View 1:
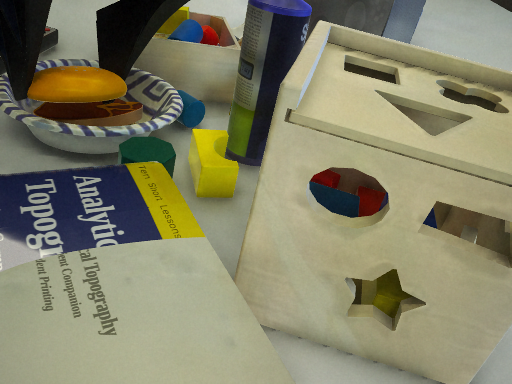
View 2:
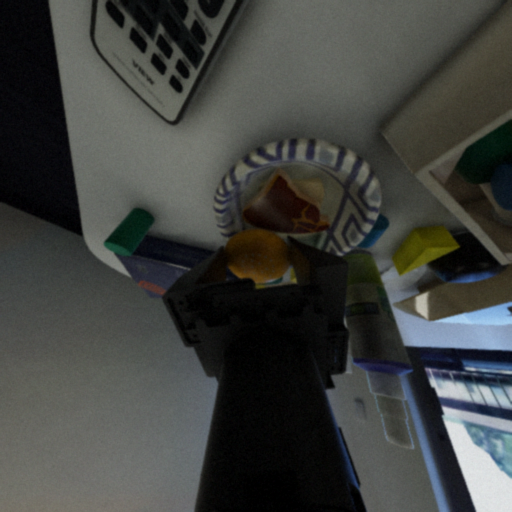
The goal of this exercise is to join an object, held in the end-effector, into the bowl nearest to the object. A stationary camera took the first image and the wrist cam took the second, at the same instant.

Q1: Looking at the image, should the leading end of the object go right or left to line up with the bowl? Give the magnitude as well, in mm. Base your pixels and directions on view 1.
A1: 12.6 mm right
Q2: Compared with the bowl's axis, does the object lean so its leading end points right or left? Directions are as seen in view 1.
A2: right
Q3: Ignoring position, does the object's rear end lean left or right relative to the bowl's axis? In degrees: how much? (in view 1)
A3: 4.5° left
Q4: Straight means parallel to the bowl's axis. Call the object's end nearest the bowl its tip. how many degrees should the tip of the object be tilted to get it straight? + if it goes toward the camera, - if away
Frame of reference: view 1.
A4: -14.7°
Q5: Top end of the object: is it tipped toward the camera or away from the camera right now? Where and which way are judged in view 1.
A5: away
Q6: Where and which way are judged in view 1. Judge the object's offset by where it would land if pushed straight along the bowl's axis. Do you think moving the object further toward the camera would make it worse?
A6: Yes
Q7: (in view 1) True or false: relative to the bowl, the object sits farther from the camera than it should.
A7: False
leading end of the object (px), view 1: (76, 95)
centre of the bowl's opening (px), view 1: (93, 89)
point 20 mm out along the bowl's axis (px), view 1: (93, 67)
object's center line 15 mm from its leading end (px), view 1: (74, 75)
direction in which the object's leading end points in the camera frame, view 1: [-0.04, 0.94, 0.35]
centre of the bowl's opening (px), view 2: (287, 229)
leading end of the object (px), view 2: (257, 255)
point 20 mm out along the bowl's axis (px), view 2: (287, 245)
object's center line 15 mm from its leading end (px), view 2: (256, 264)
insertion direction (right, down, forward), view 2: [0.14, -0.82, 0.56]
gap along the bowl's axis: 12.2 mm
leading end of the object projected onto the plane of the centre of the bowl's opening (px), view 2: (258, 246)
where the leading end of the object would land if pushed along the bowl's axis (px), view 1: (76, 110)
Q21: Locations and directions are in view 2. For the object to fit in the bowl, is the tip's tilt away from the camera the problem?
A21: Yes
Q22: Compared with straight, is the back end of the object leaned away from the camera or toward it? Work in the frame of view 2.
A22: Toward the camera
